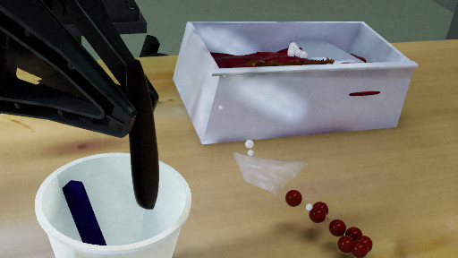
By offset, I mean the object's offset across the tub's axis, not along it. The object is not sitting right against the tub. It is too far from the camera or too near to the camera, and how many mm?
Too near to the camera, by 20.0 mm.
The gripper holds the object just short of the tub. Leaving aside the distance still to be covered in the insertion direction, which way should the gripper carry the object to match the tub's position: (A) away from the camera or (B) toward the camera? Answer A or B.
A
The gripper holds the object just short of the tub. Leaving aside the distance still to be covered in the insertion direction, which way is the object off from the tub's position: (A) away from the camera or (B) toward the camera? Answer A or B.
B
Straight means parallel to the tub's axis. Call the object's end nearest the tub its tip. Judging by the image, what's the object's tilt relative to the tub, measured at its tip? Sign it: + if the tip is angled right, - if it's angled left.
5°
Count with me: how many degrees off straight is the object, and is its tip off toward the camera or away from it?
2 degrees, away from the camera.
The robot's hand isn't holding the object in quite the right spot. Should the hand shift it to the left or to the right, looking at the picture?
It should shift it to the left.
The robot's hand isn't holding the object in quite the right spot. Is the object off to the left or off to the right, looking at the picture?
It's off to the right.
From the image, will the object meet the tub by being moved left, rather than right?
Yes
